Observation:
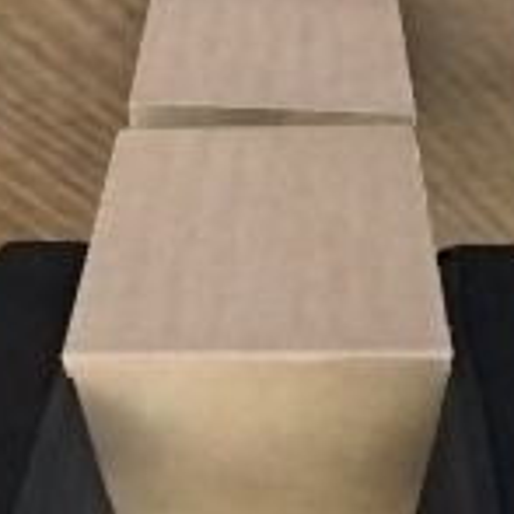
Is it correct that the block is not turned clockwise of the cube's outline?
Yes
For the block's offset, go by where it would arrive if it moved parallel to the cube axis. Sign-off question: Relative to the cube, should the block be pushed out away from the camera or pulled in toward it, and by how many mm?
Out away from the camera, 2 mm
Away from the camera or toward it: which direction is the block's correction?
Away from the camera.
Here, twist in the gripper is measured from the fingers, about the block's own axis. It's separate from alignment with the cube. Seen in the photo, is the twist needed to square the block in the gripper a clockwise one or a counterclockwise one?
It's a clockwise twist.
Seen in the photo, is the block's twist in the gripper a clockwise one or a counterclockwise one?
It's a counterclockwise twist.
